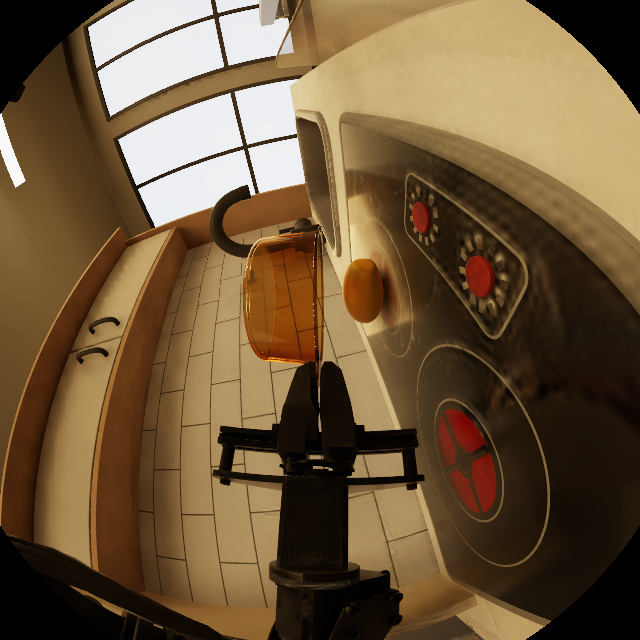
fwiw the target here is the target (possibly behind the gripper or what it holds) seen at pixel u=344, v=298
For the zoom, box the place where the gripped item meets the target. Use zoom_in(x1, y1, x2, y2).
zoom_in(200, 190, 430, 420)
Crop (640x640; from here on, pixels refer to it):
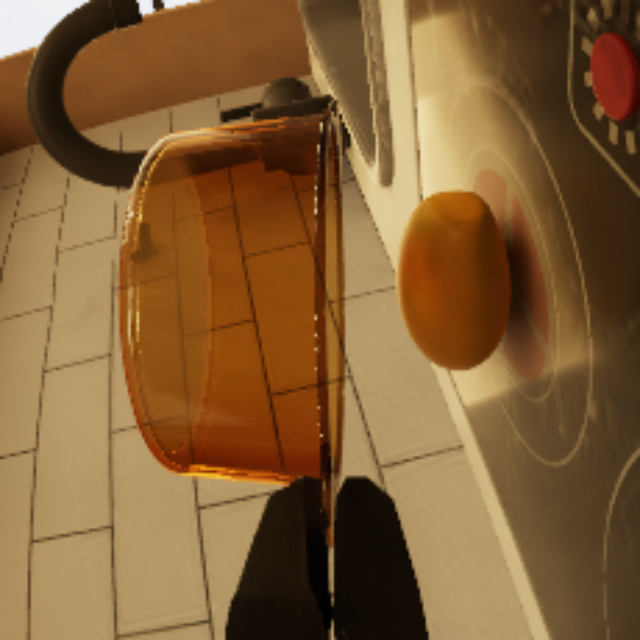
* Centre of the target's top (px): (401, 301)
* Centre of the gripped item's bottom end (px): (337, 301)
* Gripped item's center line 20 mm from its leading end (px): (249, 302)
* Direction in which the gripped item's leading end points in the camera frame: [1.00, -0.01, -0.05]
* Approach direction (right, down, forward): [0.97, -0.23, 0.04]
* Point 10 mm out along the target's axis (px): (358, 311)
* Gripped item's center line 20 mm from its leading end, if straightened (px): (250, 321)
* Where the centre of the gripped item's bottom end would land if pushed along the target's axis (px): (399, 287)

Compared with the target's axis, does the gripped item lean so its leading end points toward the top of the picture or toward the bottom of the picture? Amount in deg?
Down, 12°

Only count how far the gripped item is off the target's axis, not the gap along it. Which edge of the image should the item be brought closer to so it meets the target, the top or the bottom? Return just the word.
bottom

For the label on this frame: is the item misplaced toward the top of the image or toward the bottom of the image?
Top

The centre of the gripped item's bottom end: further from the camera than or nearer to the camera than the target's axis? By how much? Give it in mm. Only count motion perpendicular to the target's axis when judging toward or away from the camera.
Hard to tell from this view: somewhere between 8.0 mm nearer and 10.0 mm further. A closer look or another angle would help.

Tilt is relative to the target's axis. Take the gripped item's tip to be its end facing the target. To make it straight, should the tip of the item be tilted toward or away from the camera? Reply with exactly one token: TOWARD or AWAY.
AWAY
